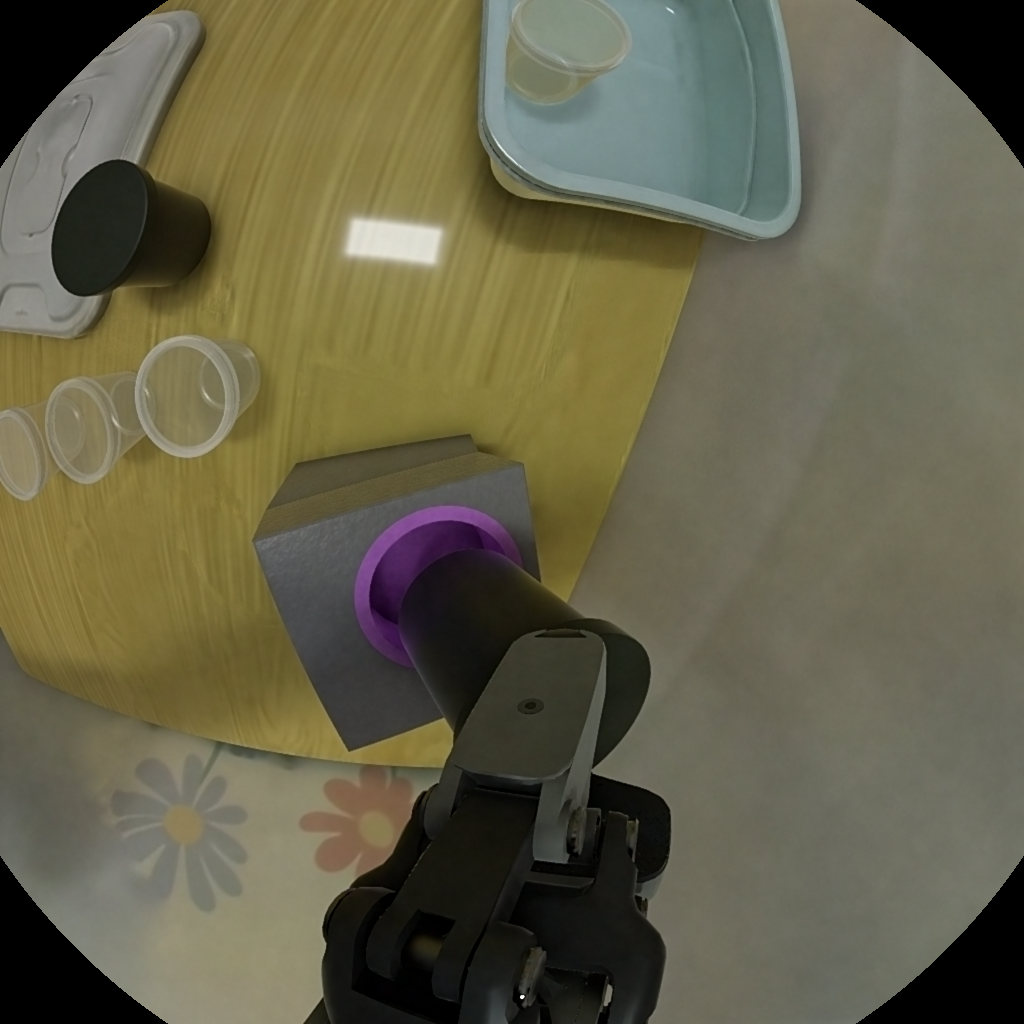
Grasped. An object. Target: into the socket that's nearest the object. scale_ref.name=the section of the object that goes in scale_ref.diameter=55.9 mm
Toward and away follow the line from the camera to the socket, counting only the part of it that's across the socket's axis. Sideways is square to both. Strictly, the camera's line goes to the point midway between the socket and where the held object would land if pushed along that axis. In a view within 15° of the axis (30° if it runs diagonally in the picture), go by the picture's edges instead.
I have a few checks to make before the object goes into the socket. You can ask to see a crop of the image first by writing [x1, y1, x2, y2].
[280, 410, 600, 730]
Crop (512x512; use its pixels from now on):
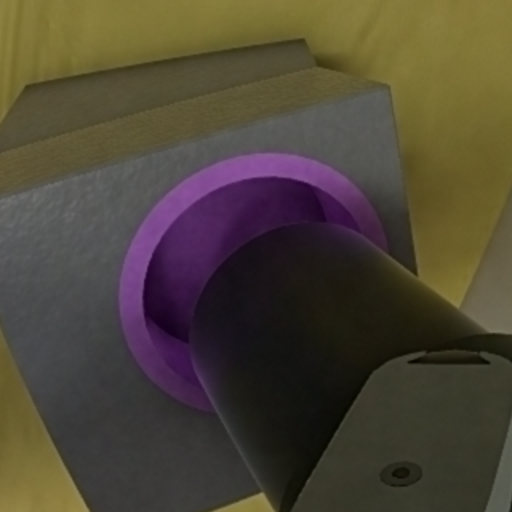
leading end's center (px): (292, 320)
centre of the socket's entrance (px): (262, 293)
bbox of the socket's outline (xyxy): [142, 176, 370, 397]
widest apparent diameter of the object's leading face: 214 px
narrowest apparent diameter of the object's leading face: 172 px
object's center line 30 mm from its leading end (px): (347, 383)
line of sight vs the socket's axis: 29°
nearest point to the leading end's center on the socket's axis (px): (270, 304)
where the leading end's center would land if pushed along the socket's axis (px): (284, 310)
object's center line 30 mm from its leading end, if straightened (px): (341, 378)
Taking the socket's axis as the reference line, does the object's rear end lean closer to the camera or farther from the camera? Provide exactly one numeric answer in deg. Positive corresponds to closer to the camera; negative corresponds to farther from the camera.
-5
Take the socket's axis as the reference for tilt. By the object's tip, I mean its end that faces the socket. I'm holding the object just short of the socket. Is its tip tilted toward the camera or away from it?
Toward the camera.
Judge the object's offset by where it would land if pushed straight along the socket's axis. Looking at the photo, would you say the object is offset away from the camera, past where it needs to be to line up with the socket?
Yes
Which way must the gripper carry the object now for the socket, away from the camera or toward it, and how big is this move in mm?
Toward the camera, 7.9 mm.
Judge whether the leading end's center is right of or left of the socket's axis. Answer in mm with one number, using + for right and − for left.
+1.7
